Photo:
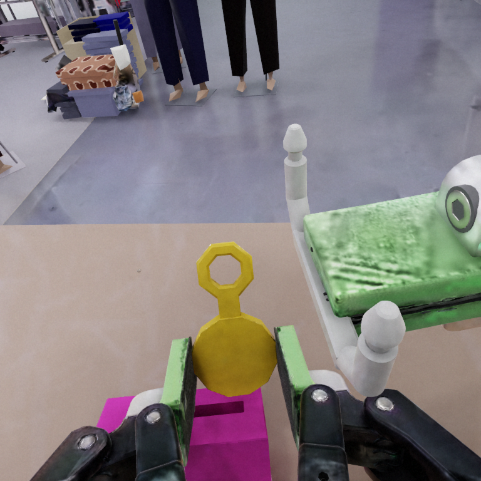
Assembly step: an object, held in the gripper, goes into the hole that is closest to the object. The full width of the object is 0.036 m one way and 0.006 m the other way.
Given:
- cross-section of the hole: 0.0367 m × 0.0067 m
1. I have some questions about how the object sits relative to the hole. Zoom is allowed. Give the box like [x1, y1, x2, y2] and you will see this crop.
[140, 180, 440, 480]
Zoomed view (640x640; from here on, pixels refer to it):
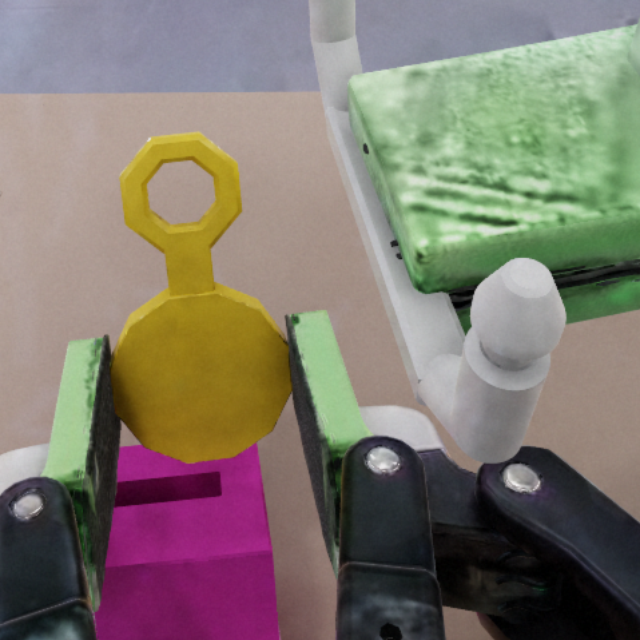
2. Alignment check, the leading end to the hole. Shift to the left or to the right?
left
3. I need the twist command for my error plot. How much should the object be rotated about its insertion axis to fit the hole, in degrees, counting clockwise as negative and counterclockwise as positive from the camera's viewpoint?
-2°
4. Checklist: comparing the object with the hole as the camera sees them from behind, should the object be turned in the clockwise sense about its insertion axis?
Yes
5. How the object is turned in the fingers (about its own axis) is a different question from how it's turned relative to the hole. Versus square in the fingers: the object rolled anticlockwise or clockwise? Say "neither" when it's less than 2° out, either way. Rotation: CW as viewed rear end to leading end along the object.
neither
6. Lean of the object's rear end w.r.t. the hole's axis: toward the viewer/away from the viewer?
away
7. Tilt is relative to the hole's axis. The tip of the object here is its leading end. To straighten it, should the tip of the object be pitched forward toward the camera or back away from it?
The tip should be pitched back away from the camera.
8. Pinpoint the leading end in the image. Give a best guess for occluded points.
x=210, y=452
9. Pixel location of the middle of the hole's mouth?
x=134, y=492
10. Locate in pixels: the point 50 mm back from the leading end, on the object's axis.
x=184, y=222
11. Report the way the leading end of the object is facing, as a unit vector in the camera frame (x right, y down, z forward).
[0.10, 0.98, 0.17]
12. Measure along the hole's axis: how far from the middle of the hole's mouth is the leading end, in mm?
7.9 mm
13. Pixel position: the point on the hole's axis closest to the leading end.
x=129, y=463
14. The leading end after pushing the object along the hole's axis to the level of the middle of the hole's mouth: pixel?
x=213, y=482
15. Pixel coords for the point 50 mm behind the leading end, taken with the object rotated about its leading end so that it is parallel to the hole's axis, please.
x=187, y=240
